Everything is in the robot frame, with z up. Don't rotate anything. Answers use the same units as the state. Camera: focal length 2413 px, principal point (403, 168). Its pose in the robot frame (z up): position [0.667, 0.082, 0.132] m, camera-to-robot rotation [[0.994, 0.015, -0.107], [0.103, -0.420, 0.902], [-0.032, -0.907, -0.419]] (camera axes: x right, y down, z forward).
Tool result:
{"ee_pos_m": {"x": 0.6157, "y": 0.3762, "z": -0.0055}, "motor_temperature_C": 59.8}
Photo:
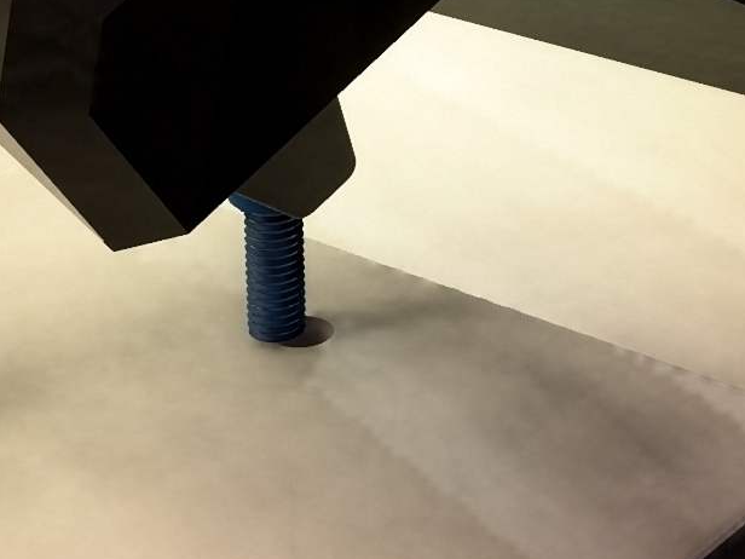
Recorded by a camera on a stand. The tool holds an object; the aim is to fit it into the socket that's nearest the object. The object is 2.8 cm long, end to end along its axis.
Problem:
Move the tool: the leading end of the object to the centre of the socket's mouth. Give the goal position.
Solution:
{"x": 0.6190, "y": 0.3771, "z": -0.0062}
